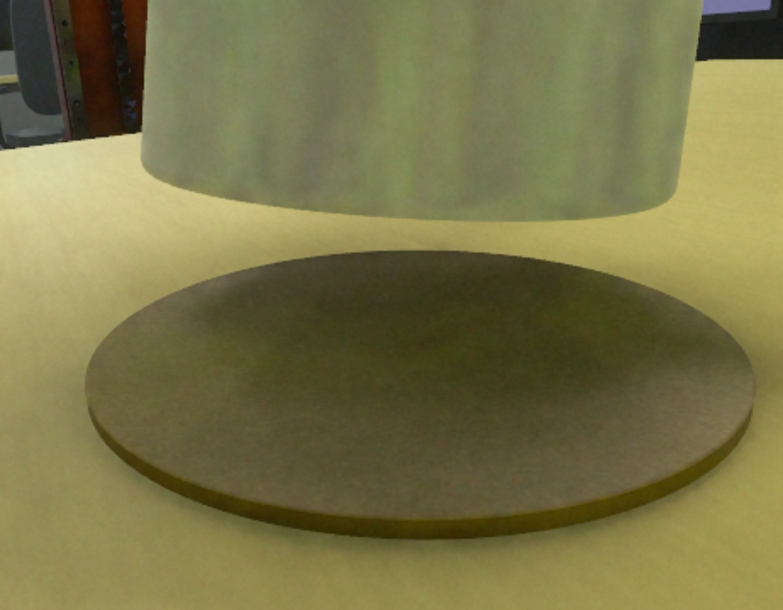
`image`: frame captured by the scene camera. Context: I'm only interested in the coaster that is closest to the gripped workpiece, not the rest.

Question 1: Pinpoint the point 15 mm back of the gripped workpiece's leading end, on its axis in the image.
x=399, y=85
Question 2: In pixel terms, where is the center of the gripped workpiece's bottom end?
x=391, y=175
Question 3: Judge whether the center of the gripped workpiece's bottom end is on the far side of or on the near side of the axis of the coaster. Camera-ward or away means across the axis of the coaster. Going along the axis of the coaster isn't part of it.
far side
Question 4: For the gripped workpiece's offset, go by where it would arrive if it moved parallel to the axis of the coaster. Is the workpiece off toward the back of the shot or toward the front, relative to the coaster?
Toward the back
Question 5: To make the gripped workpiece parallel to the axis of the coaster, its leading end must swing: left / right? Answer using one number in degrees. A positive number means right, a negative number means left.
+6
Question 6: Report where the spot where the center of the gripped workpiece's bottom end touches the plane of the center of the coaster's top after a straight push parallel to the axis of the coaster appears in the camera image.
x=393, y=302
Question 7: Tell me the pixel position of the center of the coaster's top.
x=390, y=333
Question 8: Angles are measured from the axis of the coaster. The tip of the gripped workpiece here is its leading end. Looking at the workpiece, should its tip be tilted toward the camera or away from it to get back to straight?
away
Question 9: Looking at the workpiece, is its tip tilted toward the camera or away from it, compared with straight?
toward
